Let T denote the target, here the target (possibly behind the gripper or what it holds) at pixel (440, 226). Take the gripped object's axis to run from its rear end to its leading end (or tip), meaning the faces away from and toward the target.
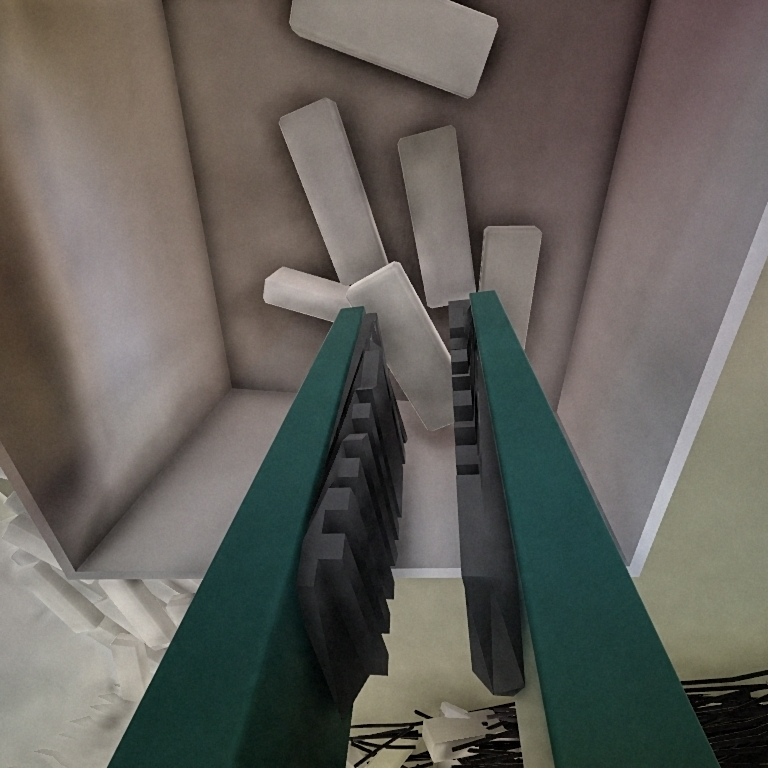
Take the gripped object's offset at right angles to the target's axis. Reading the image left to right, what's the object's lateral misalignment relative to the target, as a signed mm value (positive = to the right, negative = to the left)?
-3.6 mm

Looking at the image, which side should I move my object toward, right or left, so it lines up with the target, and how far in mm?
Right, 3.6 mm

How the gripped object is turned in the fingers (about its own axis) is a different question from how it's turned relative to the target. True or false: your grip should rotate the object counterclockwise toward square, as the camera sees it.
False

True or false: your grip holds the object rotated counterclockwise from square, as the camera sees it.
True

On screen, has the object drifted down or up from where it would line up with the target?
Down

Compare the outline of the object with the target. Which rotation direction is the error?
Counterclockwise
